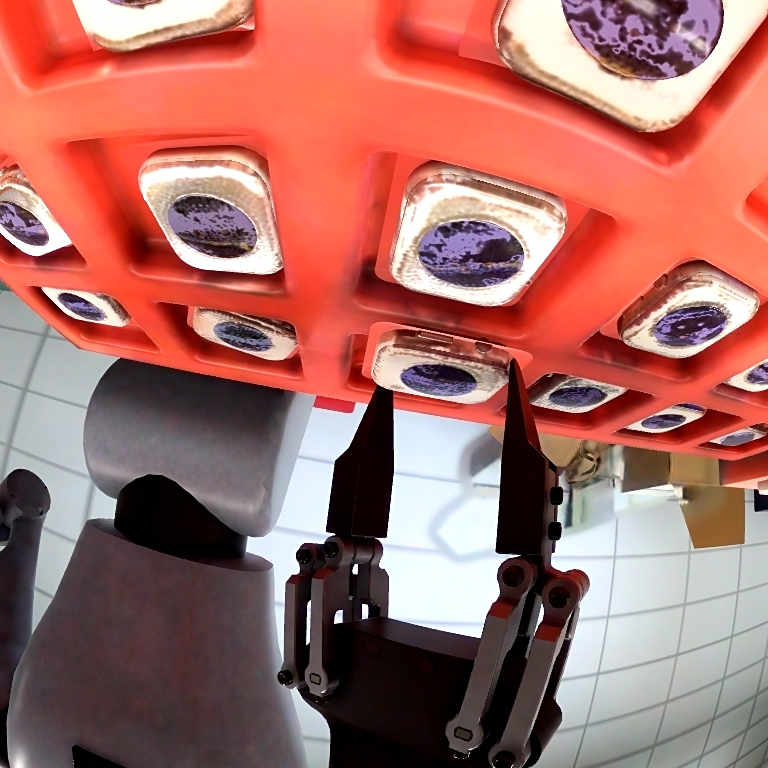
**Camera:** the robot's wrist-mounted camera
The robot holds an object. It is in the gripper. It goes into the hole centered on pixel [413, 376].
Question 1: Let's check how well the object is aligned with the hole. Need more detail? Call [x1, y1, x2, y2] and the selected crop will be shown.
[308, 60, 768, 520]
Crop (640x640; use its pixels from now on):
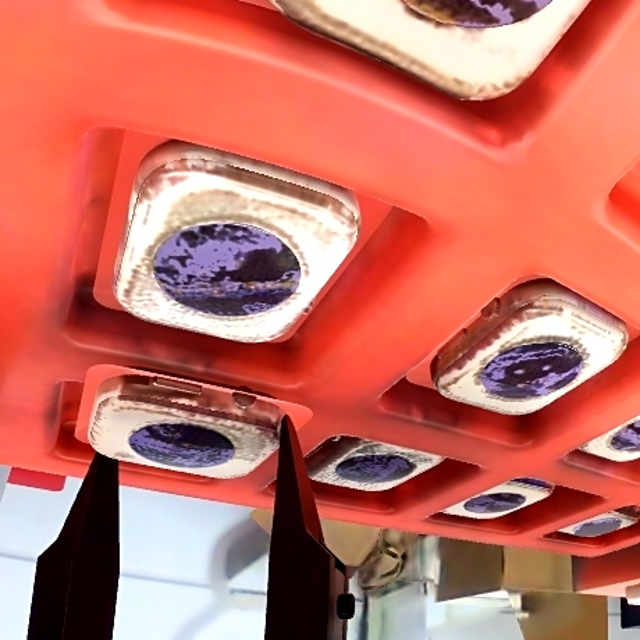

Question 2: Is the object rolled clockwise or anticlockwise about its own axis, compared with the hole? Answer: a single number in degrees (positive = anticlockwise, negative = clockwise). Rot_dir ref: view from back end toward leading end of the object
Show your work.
Across its leading end, its midline runs from (96, 394) to (268, 428)
Matched to the hole, that would run from (96, 394) to (269, 428)
So it's rolled about 1° clockwise
So: -1

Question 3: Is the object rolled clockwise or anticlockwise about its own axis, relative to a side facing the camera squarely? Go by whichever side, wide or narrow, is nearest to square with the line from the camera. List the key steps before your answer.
Across its leading end, its midline runs from (96, 394) to (268, 428)
Square to the camera, that would run from (96, 403) to (274, 420)
So it's rolled about 12° clockwise
So: Clockwise

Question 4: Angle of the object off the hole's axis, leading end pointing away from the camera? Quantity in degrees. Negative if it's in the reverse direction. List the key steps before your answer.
Leading end at (185, 411)
10 mm back along its center line: (181, 448)
If it were straight, that would be at (182, 448)
The difference has a component of 0.4 px nearer to the camera
At about 1.53 px/mm, that's 0.4 / 1.53 = 0.3 mm
Its back end leans asin(0.3 / 10) = 2° that way, so its leading end points further from the camera
So: 2

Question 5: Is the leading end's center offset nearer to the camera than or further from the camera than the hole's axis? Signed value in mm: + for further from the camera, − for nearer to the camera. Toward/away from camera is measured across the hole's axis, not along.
-25.3
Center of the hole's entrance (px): (147, 440)
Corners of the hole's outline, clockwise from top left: (52, 378), (277, 420), (212, 483), (47, 456)
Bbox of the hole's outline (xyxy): [47, 378, 277, 483]
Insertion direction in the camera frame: [0.14, -0.93, 0.35]
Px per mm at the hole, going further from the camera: 1.3
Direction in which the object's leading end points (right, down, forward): [0.15, -0.92, 0.37]
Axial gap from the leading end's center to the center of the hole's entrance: 1.3 mm
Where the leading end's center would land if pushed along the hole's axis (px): (185, 406)
